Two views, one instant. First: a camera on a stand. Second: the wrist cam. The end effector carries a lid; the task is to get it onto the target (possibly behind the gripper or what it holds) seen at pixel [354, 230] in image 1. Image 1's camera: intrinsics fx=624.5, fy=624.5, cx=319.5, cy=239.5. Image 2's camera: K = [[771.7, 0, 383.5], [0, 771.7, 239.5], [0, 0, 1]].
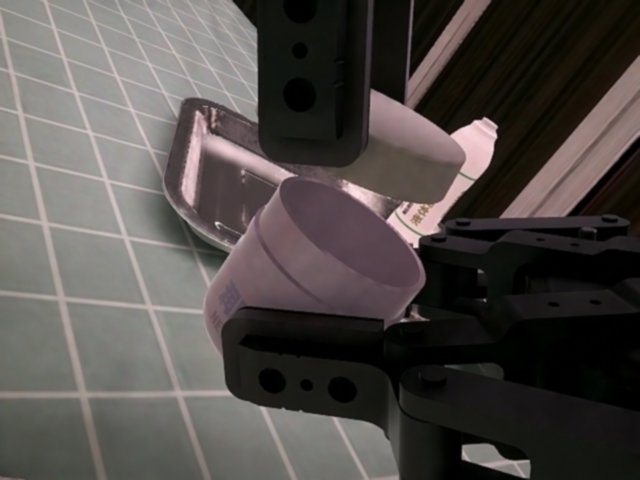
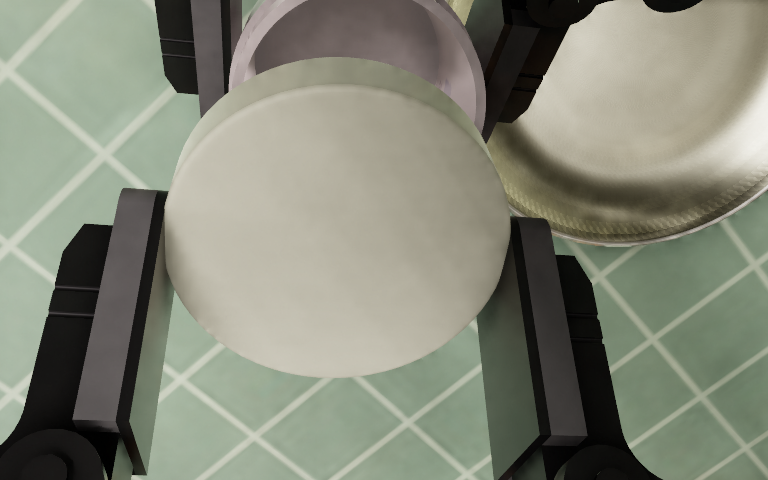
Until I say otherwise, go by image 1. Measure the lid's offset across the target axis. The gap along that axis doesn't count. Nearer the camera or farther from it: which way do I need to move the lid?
Nearer the camera.

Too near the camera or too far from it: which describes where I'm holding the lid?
Too far from it.

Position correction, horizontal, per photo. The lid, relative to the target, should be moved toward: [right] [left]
Right

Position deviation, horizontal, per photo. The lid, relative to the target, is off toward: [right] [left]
Left

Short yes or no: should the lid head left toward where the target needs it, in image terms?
No

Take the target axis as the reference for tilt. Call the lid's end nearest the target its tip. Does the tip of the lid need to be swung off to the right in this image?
No.
